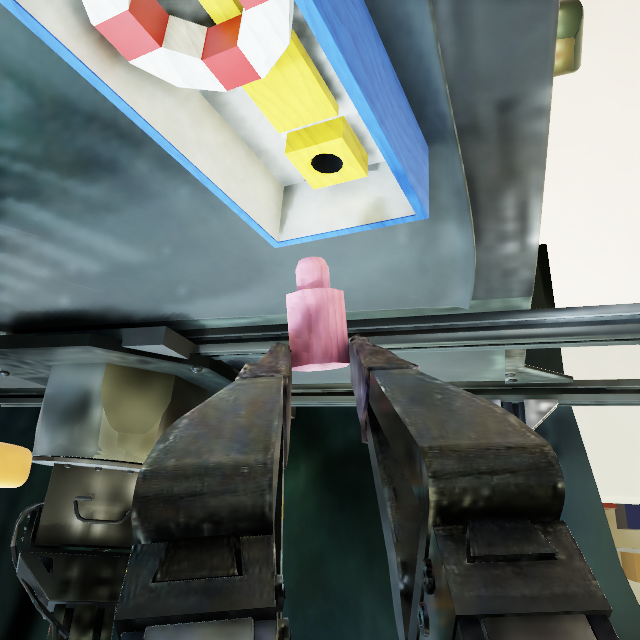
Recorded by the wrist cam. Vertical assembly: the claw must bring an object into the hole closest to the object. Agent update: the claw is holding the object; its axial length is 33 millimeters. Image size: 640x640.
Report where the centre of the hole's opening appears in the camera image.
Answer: (326, 165)

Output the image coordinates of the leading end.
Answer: (311, 260)

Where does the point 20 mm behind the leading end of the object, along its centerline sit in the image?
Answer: (316, 324)

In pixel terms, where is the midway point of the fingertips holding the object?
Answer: (318, 354)

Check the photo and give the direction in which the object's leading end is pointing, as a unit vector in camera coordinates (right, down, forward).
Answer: [-0.08, -0.98, 0.21]

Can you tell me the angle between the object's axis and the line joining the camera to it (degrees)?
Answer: 71.5

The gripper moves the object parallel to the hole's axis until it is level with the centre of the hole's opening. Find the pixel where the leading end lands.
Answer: (320, 150)

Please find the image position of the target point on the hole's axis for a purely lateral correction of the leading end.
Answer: (318, 272)

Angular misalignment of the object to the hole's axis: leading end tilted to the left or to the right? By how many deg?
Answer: 9.0° left

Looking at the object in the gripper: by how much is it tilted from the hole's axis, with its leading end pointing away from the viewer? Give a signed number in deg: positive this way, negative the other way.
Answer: -8.8

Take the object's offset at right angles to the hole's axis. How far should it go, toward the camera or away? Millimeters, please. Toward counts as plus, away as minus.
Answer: -7.9 mm

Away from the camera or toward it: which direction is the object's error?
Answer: Toward the camera.
